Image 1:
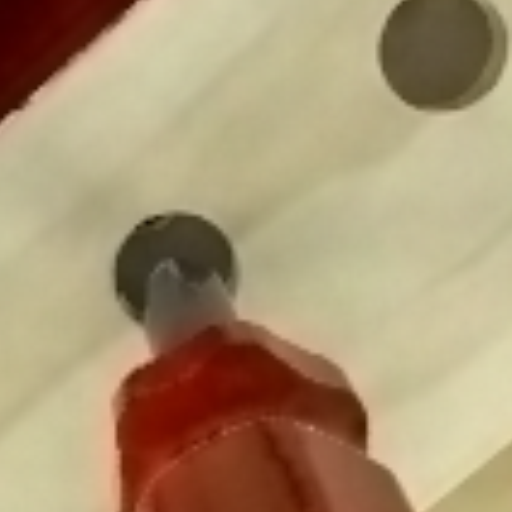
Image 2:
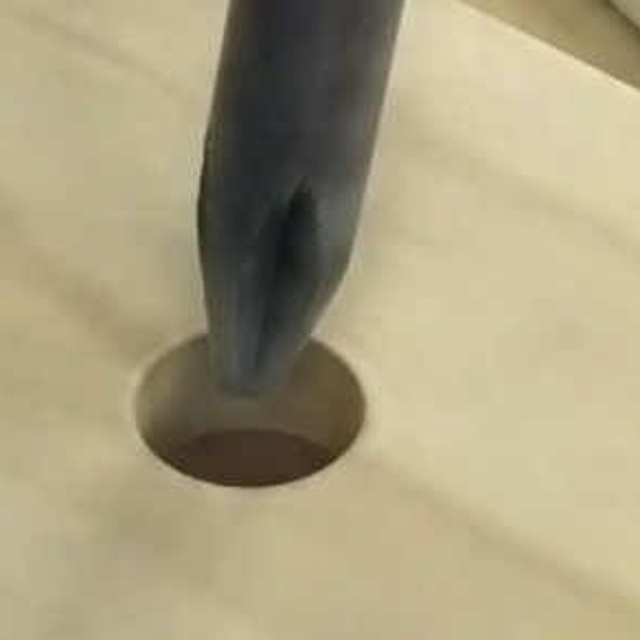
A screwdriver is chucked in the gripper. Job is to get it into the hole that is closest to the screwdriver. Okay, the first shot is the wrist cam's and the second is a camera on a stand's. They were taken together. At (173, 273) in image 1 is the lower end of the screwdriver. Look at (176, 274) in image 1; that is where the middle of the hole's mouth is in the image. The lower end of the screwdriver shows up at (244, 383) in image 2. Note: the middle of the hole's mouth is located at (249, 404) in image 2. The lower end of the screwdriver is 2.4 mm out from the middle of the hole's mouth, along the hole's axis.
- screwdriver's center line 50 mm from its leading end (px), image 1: (227, 430)
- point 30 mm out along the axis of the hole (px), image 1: (191, 317)
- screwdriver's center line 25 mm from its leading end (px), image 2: (304, 64)
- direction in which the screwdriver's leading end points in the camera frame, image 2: [-0.22, 0.78, 0.59]
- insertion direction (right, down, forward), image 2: [-0.08, 0.73, 0.68]
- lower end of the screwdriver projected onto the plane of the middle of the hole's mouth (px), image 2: (244, 410)
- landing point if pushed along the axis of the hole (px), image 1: (172, 270)

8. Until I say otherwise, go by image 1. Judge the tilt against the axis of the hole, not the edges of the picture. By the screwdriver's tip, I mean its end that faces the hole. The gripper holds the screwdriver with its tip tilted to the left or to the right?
The tip is tilted to the left.

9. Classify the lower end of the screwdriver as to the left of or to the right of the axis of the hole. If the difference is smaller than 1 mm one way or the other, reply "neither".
neither

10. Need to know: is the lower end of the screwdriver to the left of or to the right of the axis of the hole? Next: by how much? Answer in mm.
left, 1 mm

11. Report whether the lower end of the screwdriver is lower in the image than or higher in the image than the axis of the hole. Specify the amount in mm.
0 mm

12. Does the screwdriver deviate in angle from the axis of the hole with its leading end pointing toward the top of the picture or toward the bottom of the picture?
up

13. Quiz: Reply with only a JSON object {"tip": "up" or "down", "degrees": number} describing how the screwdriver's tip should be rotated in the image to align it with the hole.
{"tip": "down", "degrees": 9}

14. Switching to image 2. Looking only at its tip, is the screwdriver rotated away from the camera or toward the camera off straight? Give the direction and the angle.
Toward the camera, 5°

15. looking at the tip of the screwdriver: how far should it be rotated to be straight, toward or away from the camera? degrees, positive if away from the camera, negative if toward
+5°
